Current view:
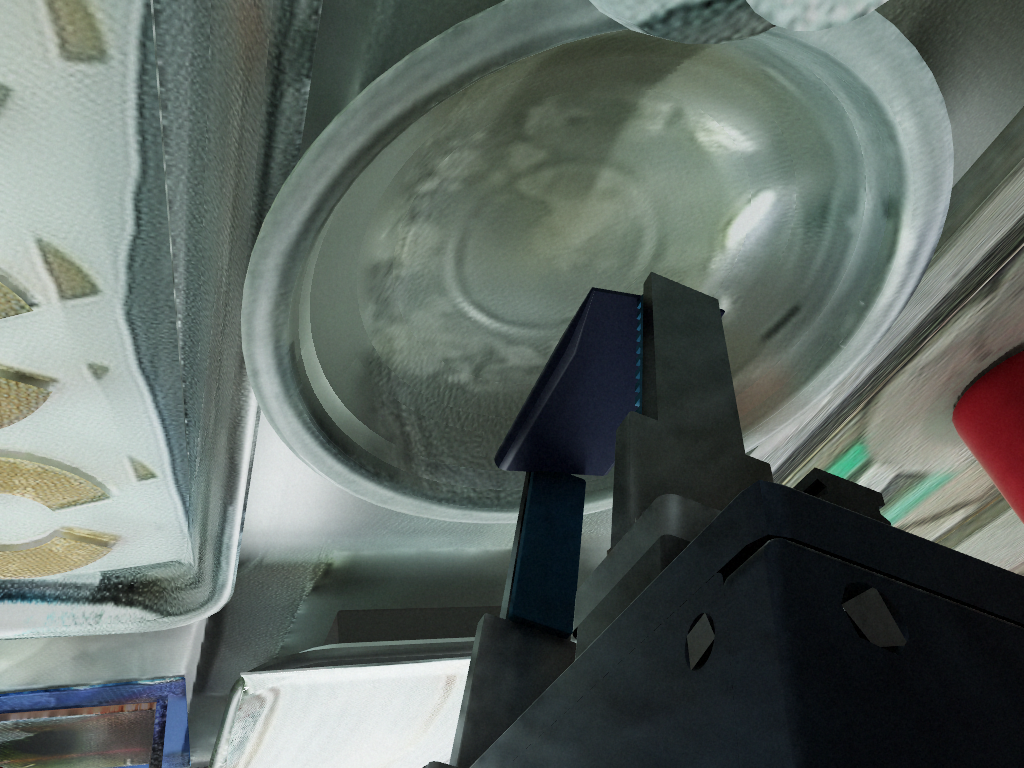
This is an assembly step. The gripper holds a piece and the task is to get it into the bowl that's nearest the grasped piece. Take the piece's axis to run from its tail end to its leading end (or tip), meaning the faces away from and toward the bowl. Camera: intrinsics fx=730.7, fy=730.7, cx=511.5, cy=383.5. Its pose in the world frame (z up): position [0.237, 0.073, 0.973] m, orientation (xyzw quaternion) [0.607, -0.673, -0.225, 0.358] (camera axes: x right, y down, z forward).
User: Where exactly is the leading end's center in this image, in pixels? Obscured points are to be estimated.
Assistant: (592, 391)
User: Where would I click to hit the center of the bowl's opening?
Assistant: (609, 336)
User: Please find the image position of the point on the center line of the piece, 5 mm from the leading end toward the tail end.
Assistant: (597, 405)
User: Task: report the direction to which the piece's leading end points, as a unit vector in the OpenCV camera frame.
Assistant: [-0.19, -0.75, 0.64]
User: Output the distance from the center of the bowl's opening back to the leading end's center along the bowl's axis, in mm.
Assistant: 29.1 mm
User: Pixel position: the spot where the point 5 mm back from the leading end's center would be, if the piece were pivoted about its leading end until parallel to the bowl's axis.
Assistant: (597, 405)
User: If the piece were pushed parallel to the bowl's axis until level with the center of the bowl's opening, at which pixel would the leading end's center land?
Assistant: (564, 315)
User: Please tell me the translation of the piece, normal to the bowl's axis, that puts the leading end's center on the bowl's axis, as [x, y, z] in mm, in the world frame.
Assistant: [-11.8, -14.9, 0.0]
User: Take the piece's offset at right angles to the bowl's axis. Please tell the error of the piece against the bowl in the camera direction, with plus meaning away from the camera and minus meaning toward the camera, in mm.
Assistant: -16.0 mm
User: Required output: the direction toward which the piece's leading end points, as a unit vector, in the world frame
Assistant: [0.01, -0.02, -1.00]
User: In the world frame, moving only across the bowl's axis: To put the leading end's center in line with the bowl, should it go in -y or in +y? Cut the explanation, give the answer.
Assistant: -y
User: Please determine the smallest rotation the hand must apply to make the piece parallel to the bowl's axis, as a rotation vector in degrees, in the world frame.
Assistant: [1, 0, 0]
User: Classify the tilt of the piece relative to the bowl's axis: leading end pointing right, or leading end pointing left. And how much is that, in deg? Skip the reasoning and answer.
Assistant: right, 1°
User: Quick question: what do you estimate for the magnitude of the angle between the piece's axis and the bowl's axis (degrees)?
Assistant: 1°
